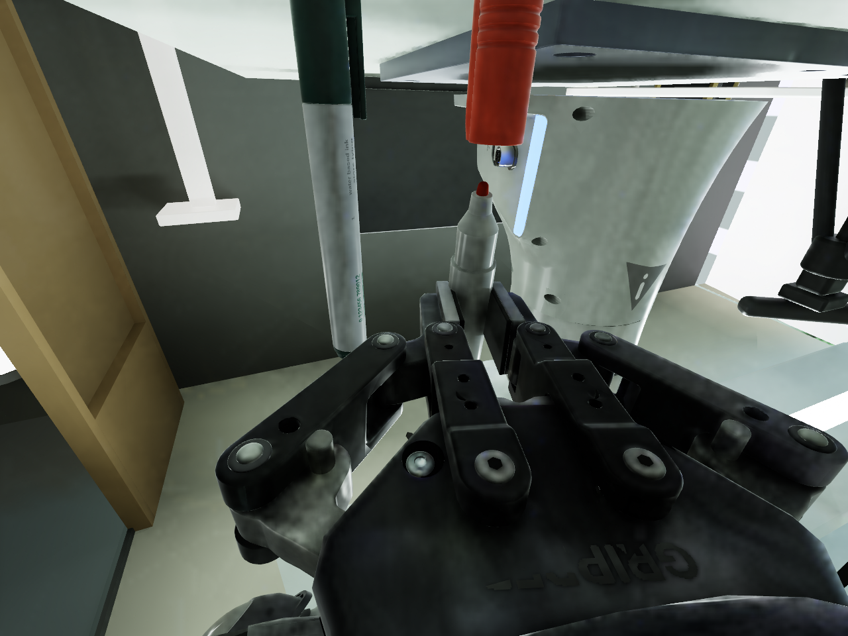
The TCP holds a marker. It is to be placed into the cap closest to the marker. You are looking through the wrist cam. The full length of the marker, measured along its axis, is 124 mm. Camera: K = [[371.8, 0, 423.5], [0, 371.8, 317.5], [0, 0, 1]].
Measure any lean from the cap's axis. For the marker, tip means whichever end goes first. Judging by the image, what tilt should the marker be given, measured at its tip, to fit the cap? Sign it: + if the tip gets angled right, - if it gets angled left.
-2.5°

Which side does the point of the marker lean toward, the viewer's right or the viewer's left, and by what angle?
The viewer's right, 2.5°

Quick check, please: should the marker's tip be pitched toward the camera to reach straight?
No

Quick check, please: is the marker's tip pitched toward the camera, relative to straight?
Yes

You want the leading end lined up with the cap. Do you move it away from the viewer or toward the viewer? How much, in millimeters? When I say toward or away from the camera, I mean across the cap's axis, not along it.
Hard to tell from this view: somewhere between 4.0 mm toward and 10.0 mm away. A closer look or another angle would help.
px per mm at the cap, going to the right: 3.3
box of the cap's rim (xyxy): [471, 140, 519, 144]
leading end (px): (483, 181)
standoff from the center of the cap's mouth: 11.6 mm
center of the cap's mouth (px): (495, 142)
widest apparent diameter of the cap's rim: 48 px
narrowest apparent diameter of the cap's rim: 5 px
